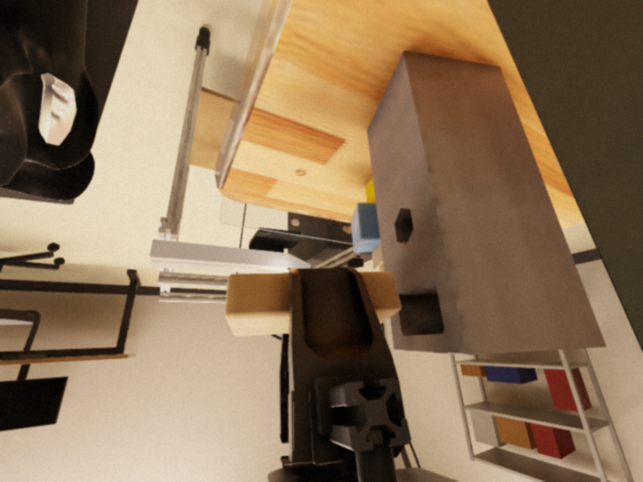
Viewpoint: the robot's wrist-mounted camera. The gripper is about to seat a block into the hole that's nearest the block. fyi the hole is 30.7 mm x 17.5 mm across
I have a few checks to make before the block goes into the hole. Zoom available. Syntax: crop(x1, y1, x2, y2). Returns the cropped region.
crop(180, 140, 470, 430)
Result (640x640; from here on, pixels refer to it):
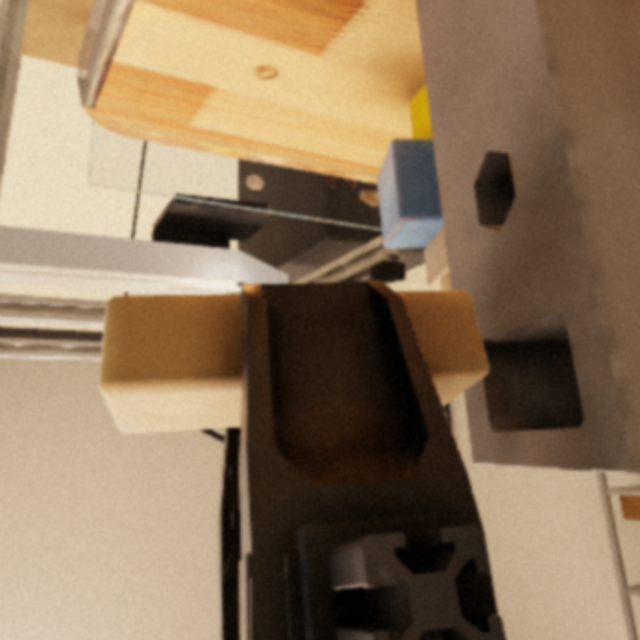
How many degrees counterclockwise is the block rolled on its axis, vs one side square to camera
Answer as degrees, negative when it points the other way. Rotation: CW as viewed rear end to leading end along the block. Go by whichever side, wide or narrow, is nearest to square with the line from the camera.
+17.8
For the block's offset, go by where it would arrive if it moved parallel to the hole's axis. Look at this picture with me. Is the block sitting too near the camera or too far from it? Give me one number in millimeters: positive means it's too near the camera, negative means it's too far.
-9.2 mm
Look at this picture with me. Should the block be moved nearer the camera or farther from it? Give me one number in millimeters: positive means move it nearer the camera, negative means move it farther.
+9.2 mm
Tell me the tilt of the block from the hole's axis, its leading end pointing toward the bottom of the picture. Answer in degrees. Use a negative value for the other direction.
-1.0
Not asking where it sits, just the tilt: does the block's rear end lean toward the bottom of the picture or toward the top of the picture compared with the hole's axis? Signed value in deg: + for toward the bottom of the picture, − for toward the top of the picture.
+1.0
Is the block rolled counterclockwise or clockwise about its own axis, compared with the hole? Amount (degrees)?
counterclockwise, 10.7°
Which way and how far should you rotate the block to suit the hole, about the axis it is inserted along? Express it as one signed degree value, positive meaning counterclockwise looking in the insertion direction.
-10.7°
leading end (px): (452, 356)
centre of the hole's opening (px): (523, 377)
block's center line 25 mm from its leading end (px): (323, 361)
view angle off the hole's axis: 60.4°
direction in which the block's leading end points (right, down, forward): [0.98, 0.01, 0.19]
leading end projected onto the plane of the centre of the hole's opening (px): (496, 355)
